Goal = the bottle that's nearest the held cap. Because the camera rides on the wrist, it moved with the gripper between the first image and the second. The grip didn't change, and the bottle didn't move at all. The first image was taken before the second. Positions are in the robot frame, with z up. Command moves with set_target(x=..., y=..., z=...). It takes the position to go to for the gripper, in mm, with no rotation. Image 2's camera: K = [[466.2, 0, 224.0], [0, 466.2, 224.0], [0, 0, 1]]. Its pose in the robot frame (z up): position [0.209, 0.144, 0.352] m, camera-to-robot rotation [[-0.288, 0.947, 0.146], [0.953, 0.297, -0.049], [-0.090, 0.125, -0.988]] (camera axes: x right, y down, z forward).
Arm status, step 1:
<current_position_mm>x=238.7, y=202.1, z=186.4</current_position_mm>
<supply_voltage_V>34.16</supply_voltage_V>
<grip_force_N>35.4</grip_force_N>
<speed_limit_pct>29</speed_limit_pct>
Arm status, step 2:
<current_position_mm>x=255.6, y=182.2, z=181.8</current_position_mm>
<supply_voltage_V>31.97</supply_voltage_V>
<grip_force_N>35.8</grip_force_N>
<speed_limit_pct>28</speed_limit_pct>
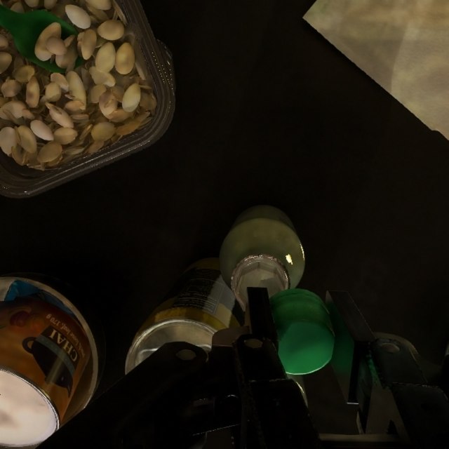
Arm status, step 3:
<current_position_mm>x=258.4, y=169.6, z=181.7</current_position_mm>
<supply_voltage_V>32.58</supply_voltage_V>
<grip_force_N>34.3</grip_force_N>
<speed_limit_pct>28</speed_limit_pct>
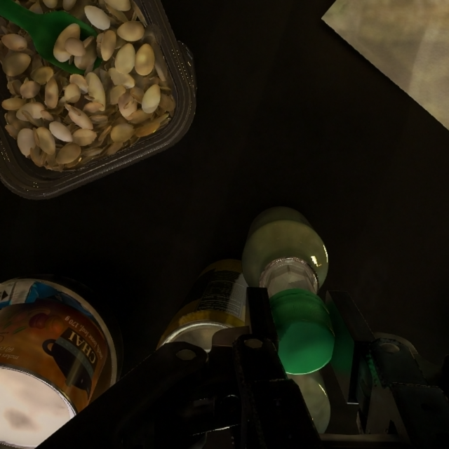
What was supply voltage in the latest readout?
32.58 V

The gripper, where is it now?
x=258.4, y=169.6, z=181.7

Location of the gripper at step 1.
x=238.7, y=202.1, z=186.4
